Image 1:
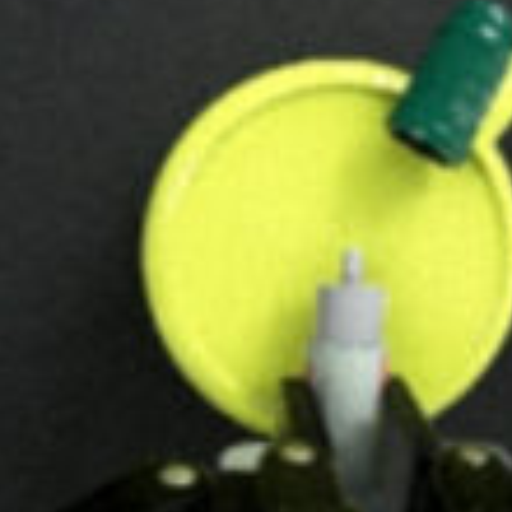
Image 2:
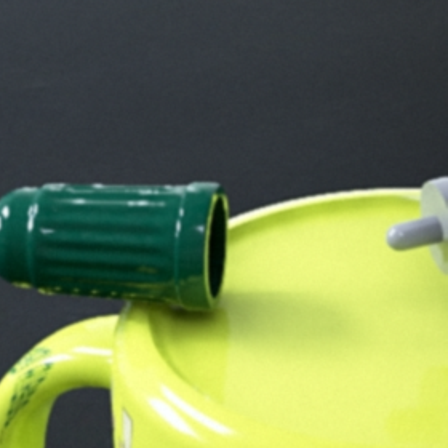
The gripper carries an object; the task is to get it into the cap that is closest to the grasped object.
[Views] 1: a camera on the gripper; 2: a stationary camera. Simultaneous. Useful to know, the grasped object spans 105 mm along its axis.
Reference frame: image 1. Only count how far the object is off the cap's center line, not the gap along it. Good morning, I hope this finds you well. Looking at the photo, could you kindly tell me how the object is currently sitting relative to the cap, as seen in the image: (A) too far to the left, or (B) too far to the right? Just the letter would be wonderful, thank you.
A
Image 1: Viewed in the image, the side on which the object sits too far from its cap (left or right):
Left
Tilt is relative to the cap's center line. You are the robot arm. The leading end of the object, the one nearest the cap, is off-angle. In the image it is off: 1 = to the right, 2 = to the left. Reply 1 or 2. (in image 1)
2
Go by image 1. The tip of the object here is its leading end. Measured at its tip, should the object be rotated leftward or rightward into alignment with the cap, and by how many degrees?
Rightward, 27°
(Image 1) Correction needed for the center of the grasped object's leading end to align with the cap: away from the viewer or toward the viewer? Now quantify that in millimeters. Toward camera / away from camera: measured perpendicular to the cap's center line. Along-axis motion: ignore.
4.6 mm away
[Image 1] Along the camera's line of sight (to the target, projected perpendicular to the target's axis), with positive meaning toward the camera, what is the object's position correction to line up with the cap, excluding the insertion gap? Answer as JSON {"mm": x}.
{"mm": -4.6}
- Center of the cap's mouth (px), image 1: (420, 148)
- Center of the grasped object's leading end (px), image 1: (353, 247)
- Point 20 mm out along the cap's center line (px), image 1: (372, 233)
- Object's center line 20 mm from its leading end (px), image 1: (348, 348)
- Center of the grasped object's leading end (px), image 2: (386, 241)
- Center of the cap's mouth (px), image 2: (217, 247)
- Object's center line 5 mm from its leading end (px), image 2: (420, 232)
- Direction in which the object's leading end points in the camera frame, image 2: [-0.97, 0.23, -0.07]
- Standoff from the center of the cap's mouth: 24.6 mm
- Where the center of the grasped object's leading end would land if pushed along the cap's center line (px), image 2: (212, 232)
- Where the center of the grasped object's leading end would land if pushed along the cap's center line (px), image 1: (413, 139)
